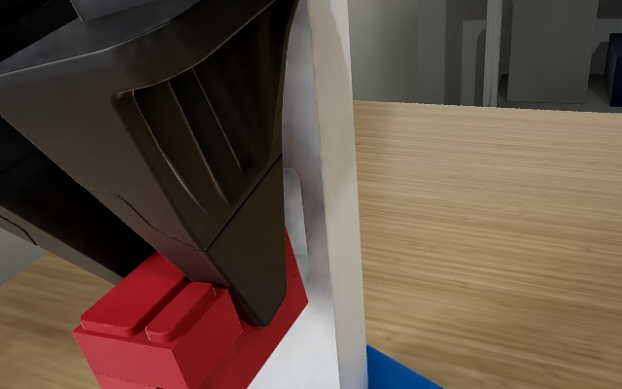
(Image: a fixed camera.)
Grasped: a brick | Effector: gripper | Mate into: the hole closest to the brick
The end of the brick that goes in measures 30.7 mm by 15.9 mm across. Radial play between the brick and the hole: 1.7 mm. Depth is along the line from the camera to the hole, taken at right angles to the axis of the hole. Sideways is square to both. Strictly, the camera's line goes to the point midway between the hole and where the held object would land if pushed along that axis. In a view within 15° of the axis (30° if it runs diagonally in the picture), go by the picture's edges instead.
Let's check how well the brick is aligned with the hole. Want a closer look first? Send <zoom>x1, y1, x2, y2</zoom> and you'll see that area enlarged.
<zoom>120, 59, 450, 389</zoom>
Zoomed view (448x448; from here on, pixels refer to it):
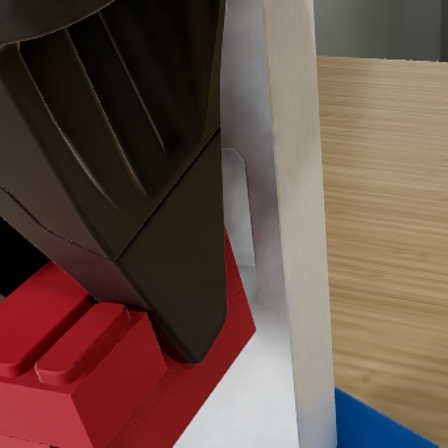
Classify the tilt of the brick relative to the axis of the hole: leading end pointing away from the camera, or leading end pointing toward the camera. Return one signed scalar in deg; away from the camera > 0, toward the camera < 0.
-8
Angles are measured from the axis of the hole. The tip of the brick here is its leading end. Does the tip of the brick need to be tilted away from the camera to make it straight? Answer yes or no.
yes
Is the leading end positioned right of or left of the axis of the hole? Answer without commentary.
Right
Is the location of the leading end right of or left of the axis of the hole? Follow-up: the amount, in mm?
Right, 2 mm
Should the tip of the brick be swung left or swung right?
It should be swung left.
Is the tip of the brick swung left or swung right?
It's swung right.
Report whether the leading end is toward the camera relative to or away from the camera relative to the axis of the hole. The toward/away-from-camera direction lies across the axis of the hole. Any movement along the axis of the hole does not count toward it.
Toward
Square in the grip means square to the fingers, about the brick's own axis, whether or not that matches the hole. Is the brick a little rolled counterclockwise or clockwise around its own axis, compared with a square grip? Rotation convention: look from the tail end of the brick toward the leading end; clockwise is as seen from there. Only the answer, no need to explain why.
Clockwise
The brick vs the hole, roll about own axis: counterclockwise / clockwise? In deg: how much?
Counterclockwise, 9 deg
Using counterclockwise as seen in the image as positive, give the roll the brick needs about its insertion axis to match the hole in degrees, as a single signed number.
-9
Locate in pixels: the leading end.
(197, 256)
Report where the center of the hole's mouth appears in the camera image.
(203, 227)
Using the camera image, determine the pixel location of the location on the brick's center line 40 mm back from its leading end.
(53, 415)
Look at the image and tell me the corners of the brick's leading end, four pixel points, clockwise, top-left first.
(136, 180), (212, 180), (256, 330), (185, 322)
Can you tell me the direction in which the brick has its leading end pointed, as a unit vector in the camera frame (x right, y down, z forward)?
[0.44, -0.48, 0.76]
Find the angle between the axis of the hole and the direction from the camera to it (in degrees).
37 deg
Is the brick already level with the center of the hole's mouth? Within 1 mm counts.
No
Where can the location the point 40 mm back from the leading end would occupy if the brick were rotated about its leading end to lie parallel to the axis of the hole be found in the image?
(102, 418)
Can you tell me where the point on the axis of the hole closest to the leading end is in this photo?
(184, 258)
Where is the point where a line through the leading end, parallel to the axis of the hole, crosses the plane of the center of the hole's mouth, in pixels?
(215, 226)
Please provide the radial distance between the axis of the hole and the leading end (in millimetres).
3 mm
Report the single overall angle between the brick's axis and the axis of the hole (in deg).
12 deg
